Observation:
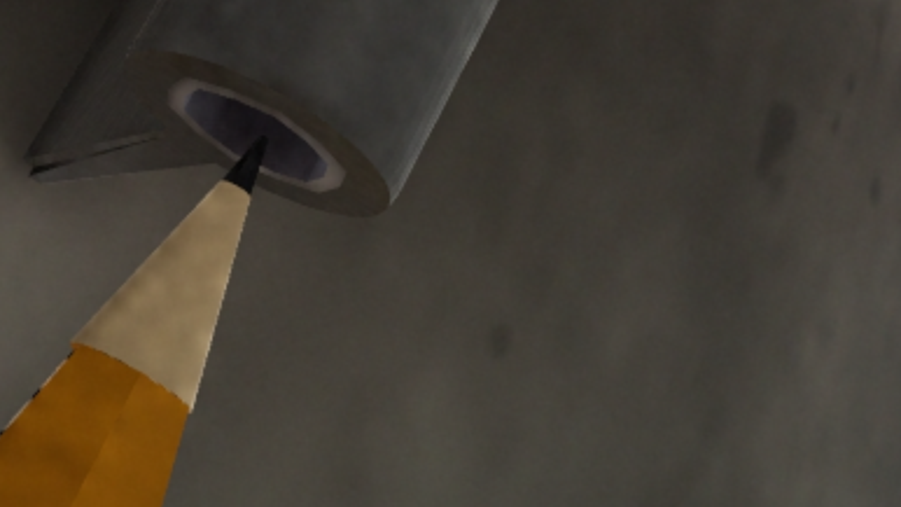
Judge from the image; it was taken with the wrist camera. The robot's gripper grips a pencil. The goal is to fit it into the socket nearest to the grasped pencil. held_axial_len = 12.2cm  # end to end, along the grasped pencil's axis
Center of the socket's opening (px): (254, 136)
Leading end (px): (264, 137)
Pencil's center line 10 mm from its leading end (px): (143, 355)
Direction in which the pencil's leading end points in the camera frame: [0.48, -0.83, 0.29]
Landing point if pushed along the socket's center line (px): (275, 117)
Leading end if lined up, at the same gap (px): (243, 156)
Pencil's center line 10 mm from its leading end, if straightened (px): (144, 355)
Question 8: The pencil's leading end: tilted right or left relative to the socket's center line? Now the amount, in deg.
0.2° right
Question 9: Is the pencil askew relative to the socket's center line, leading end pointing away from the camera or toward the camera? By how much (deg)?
0.3° toward
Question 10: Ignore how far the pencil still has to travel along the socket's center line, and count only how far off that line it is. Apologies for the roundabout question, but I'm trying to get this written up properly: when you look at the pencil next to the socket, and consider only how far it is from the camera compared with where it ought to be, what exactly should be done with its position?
Move it farther from the camera
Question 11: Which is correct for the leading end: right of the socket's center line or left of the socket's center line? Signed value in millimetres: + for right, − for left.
0.4
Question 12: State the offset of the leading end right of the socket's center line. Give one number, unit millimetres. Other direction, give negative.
0.4
